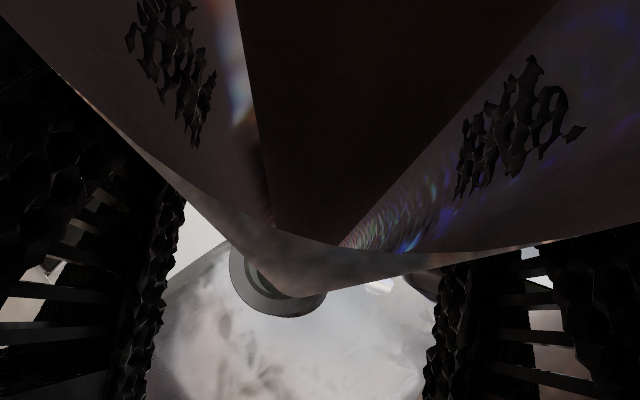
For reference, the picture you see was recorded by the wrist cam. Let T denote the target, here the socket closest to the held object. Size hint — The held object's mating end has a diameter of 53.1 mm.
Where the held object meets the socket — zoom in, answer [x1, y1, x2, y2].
[200, 160, 380, 340]
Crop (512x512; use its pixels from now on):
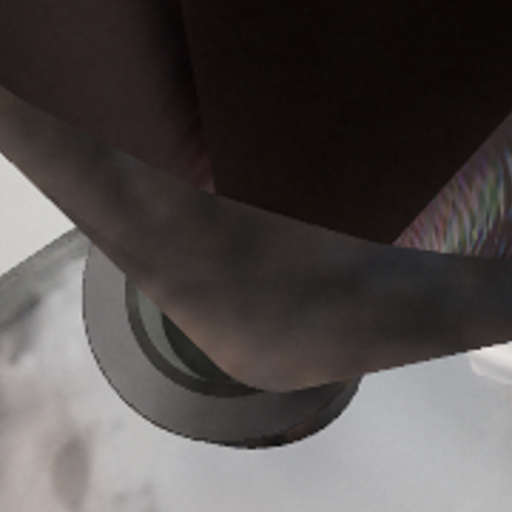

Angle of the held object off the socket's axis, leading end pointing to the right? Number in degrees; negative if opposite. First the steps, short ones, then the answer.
Leading end at [282, 295]
50 mm back along its center line: [288, 274]
If it were straight, that would be at [266, 268]
The difference has a component of 21.9 px to the right
At about 4.18 px/mm, that's 21.9 / 4.18 = 5.2 mm
Its rear end leans asin(5.2 / 50) = 6° that way, so its leading end points to the left
Answer: -6

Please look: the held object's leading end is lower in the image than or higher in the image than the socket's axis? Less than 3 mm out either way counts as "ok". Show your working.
Leading end at [282, 295], socket at [232, 284]
Gap along the axis ≈ 3.1 mm
Pushed straight in, it lands at [282, 297]
Its miss has a component of 13.1 px toward the bottom of the picture
Scale that way ≈ 3.45 px/mm
Offset = 13.1 / 3.45 = 3.8 mm
Answer: lower

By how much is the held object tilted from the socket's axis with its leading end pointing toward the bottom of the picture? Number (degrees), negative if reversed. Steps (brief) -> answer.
Leading end at [282, 295]
50 mm back along its center line: [288, 274]
If it were straight, that would be at [266, 268]
The difference has a component of 5.7 px toward the bottom of the picture
At about 4.19 px/mm, that's 5.7 / 4.19 = 1.4 mm
Its rear end leans asin(1.4 / 50) = 2° that way, so its leading end points toward the top of the picture
Answer: -2
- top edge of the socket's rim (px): [235, 190]
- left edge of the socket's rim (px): [136, 284]
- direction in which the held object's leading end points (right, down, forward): [-0.09, 0.29, 0.95]
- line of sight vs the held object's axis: 6°
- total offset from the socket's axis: 15.4 mm
